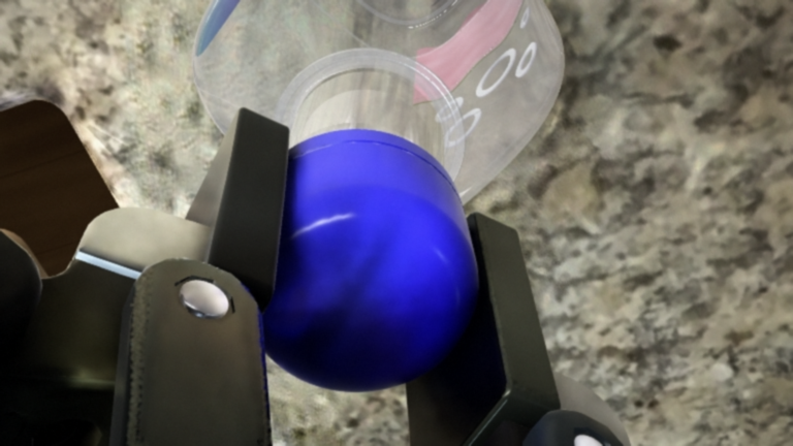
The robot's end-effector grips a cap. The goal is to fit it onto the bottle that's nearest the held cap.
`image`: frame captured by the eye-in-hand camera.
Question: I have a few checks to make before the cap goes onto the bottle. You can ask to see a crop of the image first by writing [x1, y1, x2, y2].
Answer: [190, 80, 490, 380]
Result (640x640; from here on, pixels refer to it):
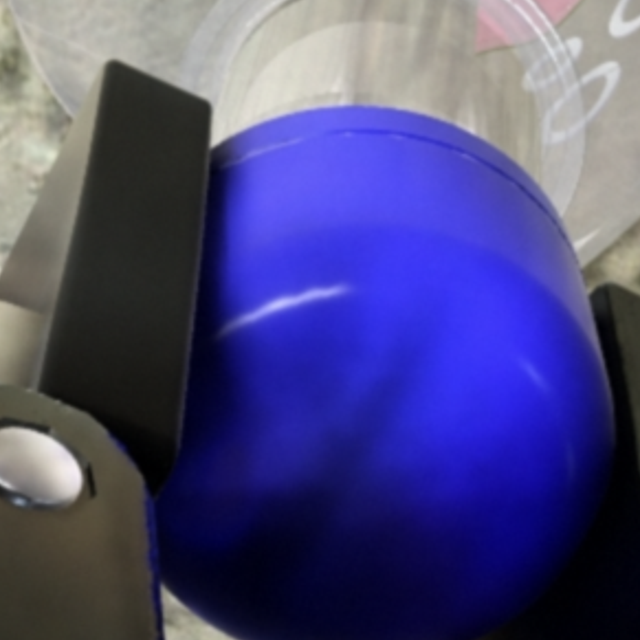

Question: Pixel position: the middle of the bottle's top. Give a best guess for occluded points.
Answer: (358, 261)

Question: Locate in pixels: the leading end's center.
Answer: (351, 318)

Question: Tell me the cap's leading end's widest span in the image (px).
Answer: 466 px

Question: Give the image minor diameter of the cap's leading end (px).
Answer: 405 px

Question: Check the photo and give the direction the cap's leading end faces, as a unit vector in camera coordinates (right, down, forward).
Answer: [-0.08, -0.48, 0.87]

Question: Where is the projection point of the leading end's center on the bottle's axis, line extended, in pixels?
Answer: (350, 313)

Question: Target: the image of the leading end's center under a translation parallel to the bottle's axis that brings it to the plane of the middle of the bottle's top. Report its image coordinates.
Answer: (360, 266)

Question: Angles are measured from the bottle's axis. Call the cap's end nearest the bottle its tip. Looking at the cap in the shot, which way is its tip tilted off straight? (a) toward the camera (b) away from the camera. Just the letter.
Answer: b

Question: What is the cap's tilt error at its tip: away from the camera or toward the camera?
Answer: The tip is off by 2° away from the camera.

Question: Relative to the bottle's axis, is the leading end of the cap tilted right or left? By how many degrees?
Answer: left, 7°

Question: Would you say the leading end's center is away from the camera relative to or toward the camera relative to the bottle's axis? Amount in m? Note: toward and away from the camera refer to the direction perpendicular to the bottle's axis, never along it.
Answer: 0.000 m
